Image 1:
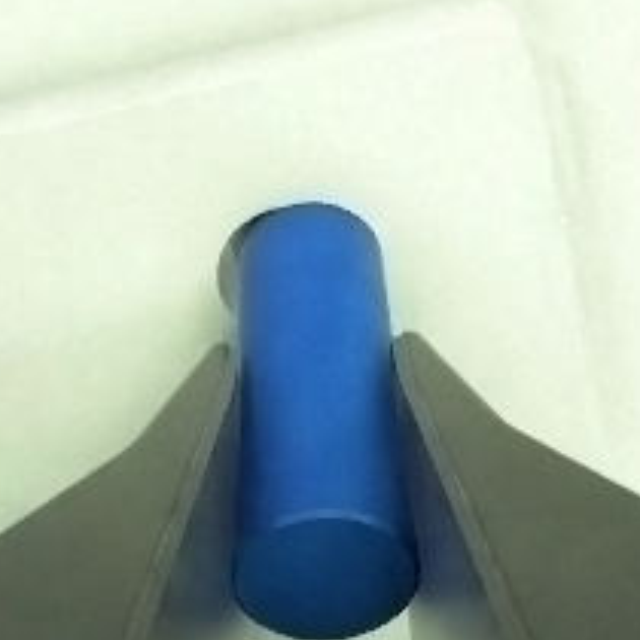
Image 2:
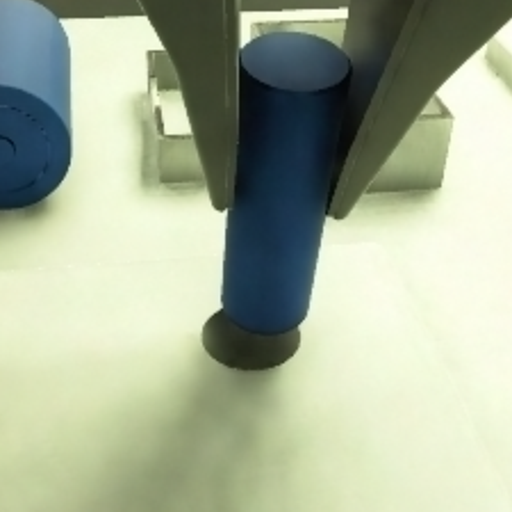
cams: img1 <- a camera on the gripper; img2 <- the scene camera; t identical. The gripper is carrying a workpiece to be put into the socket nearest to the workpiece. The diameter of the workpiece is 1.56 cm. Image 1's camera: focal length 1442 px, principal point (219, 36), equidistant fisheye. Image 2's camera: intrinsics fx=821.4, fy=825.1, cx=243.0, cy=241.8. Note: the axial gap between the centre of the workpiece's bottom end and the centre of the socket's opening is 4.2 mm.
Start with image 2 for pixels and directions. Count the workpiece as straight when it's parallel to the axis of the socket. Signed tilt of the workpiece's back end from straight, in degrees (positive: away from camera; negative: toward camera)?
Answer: -8°

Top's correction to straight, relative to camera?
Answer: 8° away from the camera.

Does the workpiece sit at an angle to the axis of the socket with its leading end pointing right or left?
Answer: Left

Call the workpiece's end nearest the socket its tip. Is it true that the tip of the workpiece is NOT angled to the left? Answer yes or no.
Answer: no

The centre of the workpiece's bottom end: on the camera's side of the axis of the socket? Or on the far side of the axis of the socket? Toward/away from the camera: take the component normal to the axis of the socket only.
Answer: Far side

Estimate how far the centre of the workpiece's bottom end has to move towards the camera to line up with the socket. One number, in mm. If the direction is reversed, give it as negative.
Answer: 4

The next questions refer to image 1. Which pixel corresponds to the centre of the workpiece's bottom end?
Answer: (311, 261)

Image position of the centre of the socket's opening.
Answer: (293, 278)

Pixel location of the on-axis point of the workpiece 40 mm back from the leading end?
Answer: (322, 507)

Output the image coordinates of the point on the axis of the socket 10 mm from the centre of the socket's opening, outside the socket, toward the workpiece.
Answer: (289, 318)

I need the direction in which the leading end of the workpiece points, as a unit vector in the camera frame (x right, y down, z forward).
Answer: [0.03, -0.40, 0.92]

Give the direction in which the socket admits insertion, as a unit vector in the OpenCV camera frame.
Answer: [0.09, -0.27, 0.96]

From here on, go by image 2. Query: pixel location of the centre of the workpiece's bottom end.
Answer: (265, 302)

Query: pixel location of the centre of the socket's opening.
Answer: (250, 334)

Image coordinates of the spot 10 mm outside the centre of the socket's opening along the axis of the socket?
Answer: (252, 290)

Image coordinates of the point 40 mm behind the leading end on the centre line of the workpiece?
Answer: (288, 115)

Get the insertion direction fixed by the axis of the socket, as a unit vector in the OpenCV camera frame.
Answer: [-0.02, 0.81, 0.59]

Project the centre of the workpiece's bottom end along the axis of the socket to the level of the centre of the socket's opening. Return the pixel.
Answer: (264, 320)

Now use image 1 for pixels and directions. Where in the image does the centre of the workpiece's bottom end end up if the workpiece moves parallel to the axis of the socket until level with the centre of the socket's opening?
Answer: (312, 245)
